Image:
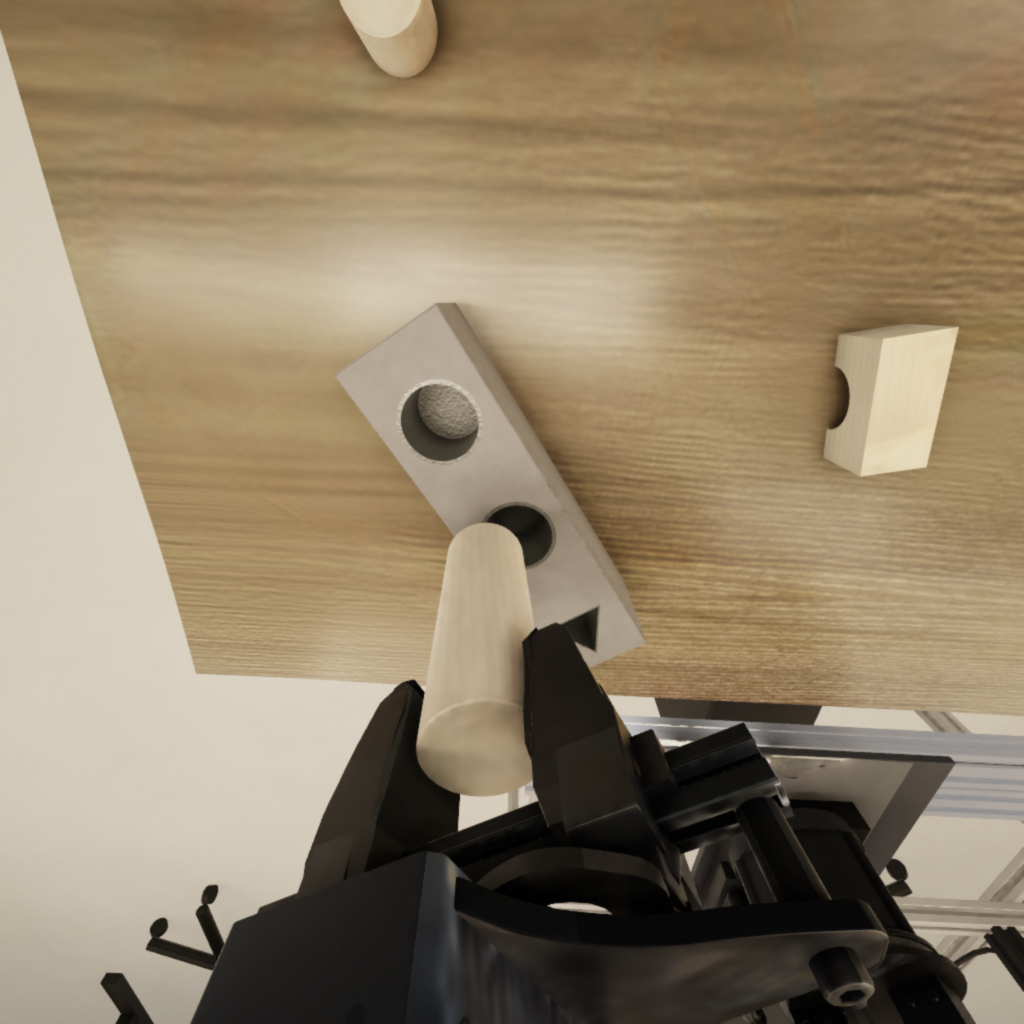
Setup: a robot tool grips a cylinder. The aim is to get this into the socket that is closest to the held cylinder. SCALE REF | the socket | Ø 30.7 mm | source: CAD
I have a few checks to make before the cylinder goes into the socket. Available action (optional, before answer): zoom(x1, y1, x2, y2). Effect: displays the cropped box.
zoom(290, 430, 710, 850)
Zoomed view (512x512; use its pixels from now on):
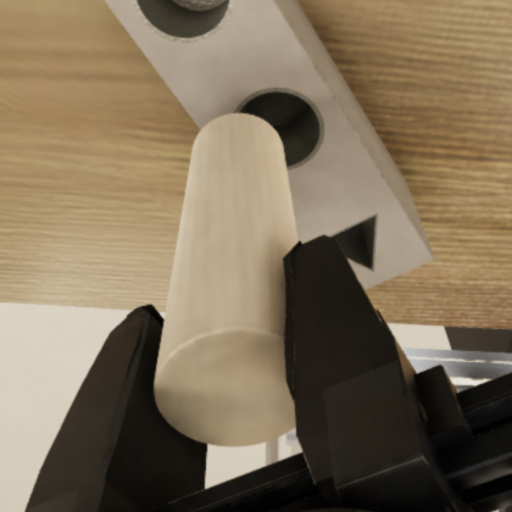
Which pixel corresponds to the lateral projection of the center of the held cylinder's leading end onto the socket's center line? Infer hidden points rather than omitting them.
(277, 158)
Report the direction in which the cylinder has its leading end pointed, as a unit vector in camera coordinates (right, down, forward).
[-0.06, -0.39, 0.92]
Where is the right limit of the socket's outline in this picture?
(319, 134)
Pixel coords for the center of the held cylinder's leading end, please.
(238, 153)
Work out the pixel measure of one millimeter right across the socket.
2.8
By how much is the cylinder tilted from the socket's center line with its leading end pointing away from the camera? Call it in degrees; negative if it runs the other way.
2
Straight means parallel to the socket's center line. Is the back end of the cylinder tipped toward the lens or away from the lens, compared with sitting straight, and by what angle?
Toward the lens, 2°
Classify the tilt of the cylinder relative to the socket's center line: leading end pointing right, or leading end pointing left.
Left
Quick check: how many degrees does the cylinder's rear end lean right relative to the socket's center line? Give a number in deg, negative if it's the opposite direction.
4
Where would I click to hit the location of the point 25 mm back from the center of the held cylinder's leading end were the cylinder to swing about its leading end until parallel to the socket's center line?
(232, 197)
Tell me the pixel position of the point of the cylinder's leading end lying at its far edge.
(236, 192)
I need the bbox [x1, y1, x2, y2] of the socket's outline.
[234, 91, 319, 167]
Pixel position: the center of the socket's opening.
(277, 130)
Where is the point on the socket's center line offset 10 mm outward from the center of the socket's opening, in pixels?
(277, 144)
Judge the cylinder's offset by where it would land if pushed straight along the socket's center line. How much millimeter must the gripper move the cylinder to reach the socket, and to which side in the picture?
12.8 mm to the right
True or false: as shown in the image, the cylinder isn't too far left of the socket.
False
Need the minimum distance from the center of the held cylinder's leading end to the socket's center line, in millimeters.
12.8
